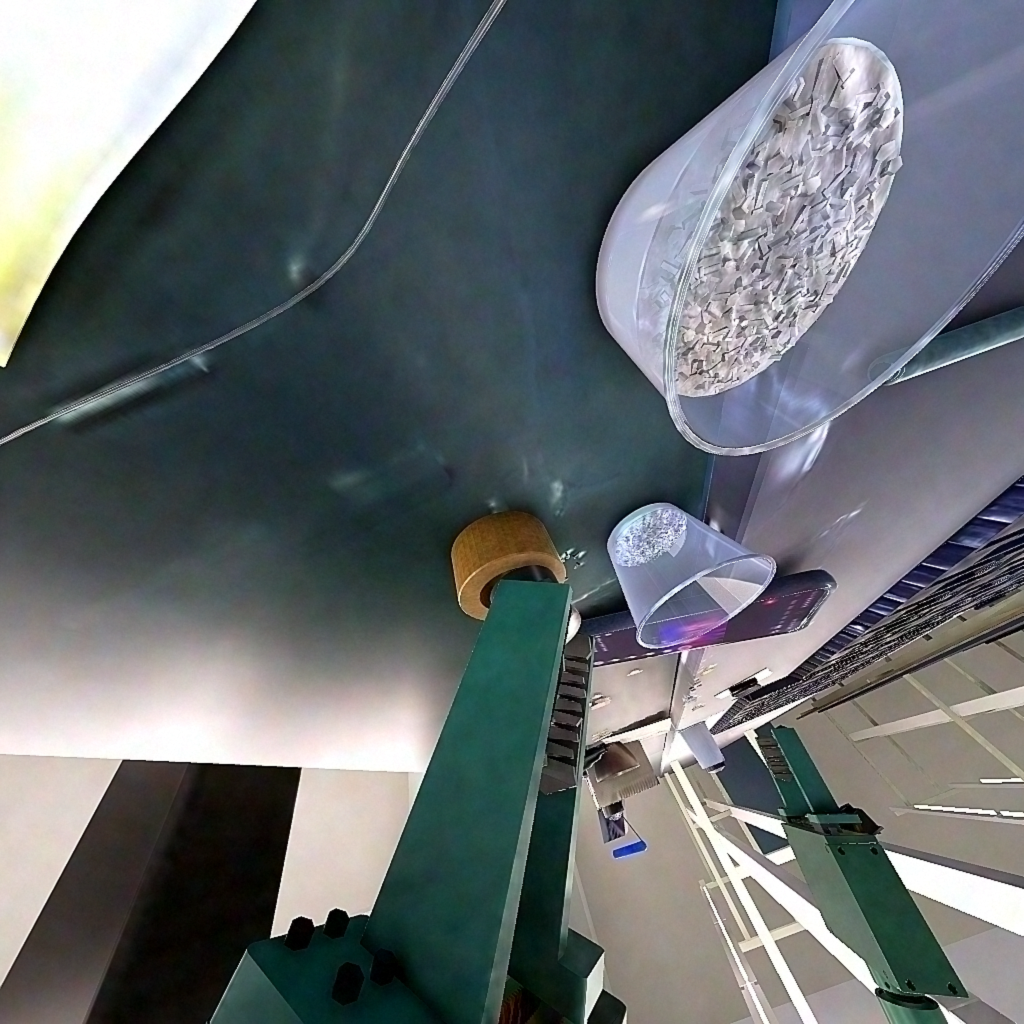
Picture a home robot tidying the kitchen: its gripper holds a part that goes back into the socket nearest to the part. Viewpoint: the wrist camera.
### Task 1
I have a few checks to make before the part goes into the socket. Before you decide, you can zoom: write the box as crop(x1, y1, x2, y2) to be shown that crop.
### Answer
crop(440, 510, 580, 650)
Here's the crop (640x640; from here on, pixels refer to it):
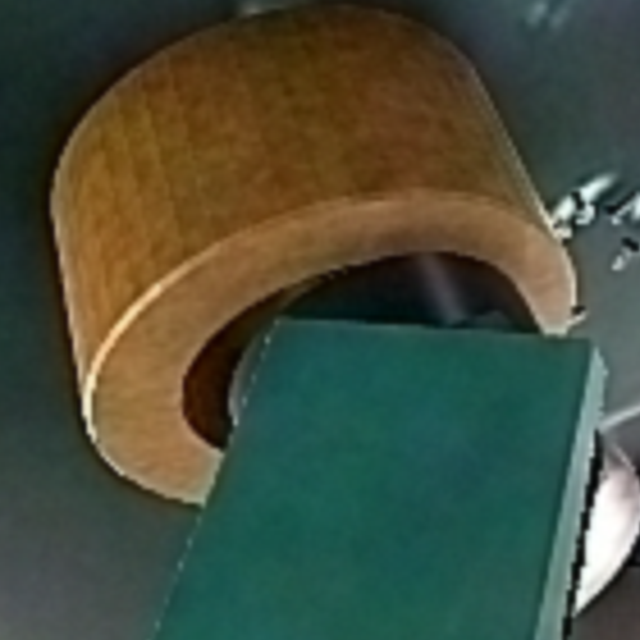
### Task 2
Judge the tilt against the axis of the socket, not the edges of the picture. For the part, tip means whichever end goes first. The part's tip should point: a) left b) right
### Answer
b
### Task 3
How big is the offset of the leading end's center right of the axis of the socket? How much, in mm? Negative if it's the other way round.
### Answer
+3.6
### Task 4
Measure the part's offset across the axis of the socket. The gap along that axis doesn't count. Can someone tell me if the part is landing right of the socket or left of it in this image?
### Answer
It's landing right of it.
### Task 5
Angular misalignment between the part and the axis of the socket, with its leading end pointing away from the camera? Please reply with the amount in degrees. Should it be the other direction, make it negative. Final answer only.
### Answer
+5
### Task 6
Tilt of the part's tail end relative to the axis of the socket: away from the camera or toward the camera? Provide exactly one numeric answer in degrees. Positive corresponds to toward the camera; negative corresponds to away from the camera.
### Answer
+5
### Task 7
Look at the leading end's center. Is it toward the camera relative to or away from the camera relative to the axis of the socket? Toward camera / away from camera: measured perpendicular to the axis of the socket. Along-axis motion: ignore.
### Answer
toward
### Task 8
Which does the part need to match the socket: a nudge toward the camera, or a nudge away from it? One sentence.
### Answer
It needs a nudge away from the camera.
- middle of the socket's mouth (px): (340, 367)
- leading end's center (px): (379, 359)
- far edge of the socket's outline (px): (367, 444)
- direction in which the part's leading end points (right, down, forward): [-0.29, -0.57, 0.77]
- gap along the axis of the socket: 2.2 mm
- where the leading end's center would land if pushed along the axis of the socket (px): (372, 338)
